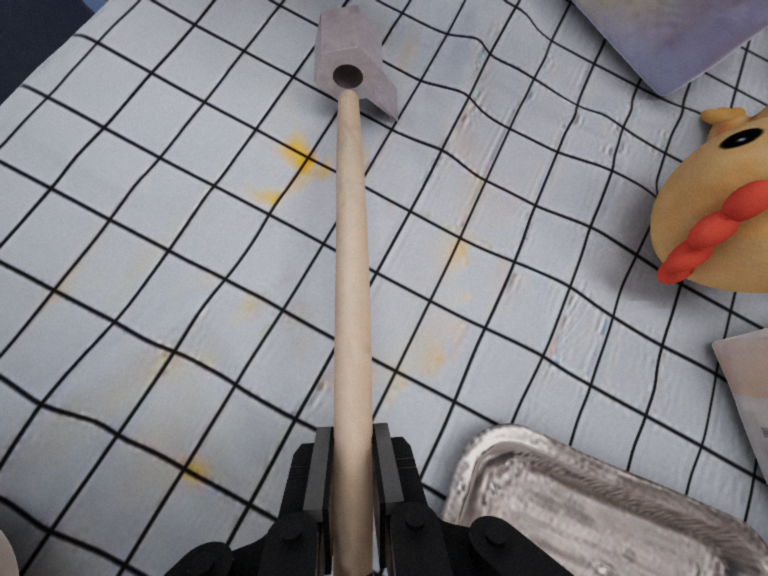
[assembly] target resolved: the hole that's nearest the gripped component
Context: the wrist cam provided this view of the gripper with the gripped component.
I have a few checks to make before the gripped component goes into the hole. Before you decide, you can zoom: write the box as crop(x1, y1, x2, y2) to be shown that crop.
crop(260, 40, 410, 190)
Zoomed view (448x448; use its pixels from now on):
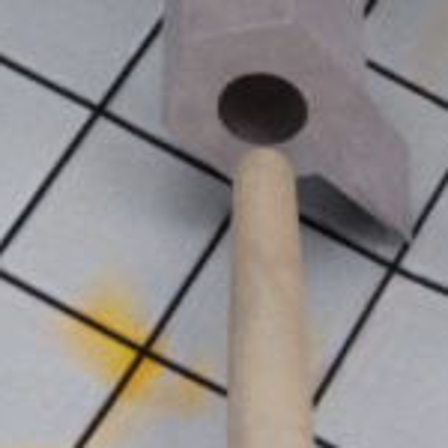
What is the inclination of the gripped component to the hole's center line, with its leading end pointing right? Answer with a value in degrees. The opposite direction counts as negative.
0.1
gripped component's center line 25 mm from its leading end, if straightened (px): (265, 286)
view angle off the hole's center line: 45.4°
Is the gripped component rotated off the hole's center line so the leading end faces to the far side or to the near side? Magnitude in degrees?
far side, 13.6°
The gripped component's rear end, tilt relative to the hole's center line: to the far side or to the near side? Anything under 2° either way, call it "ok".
near side
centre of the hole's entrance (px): (262, 111)
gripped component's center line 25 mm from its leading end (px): (265, 262)
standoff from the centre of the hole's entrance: 12.6 mm
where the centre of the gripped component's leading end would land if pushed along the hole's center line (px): (263, 119)
